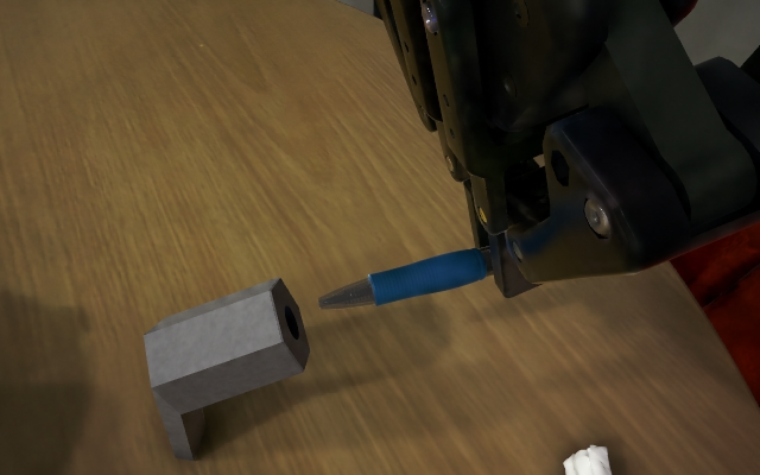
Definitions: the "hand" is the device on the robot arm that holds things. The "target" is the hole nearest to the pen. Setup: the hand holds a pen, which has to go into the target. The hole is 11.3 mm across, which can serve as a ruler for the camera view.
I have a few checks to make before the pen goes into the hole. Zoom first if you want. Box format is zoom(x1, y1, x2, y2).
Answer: zoom(240, 200, 460, 420)
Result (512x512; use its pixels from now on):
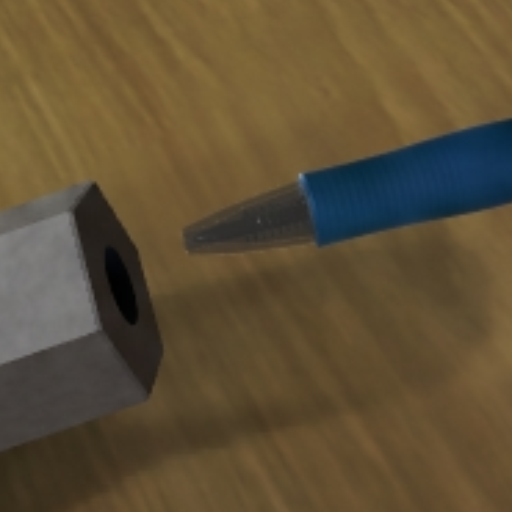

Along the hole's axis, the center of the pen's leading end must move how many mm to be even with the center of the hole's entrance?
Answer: 10.8 mm

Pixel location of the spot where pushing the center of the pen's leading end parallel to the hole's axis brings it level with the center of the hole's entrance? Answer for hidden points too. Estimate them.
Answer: (107, 269)

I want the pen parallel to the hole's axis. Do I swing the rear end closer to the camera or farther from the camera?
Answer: closer

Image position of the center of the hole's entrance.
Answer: (121, 285)

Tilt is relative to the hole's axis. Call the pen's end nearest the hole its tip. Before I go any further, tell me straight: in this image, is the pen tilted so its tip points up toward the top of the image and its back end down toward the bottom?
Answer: Yes

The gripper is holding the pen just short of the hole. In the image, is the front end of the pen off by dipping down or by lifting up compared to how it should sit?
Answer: up

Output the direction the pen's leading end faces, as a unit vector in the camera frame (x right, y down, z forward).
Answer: [-0.96, 0.22, -0.19]

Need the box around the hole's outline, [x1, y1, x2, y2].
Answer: [104, 245, 137, 325]

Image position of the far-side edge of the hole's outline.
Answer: (131, 281)

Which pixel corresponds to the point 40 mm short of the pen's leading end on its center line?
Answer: (469, 172)

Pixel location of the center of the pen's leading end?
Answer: (183, 242)
